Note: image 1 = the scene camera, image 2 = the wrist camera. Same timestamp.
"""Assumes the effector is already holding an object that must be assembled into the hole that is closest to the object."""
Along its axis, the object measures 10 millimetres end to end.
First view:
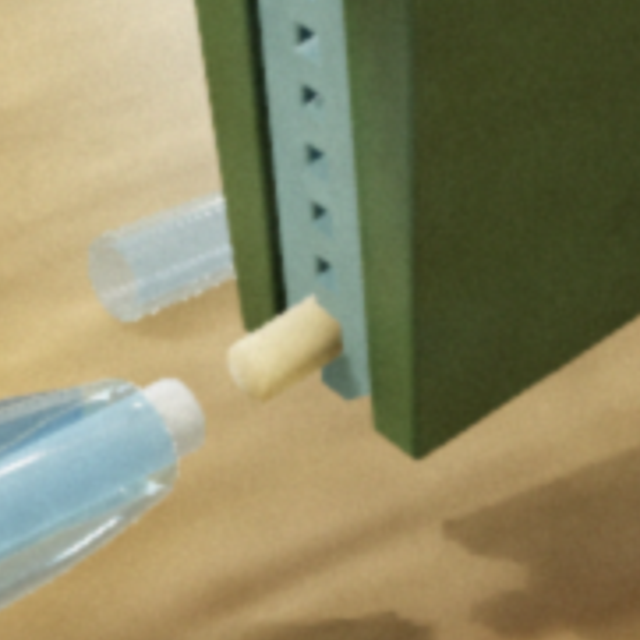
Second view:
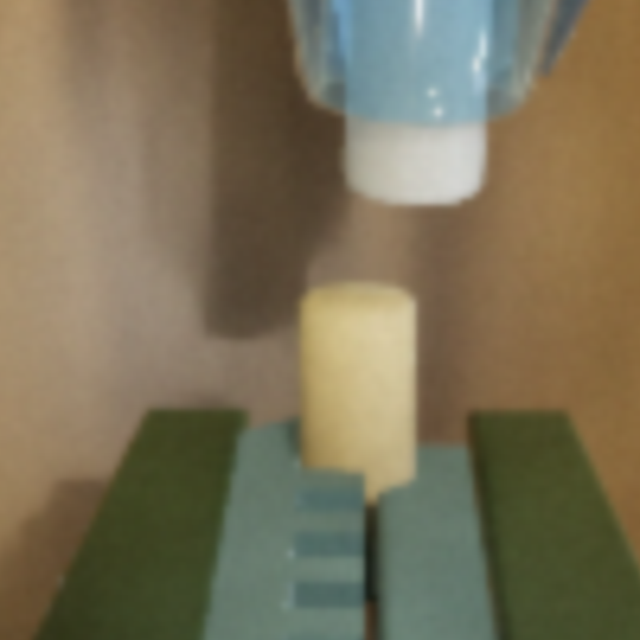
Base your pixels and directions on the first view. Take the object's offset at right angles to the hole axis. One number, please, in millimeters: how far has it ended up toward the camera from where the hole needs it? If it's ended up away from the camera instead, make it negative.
+2.7 mm
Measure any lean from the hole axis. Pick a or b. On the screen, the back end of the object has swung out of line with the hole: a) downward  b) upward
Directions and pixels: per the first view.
b
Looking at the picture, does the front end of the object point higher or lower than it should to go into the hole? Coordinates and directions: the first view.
lower
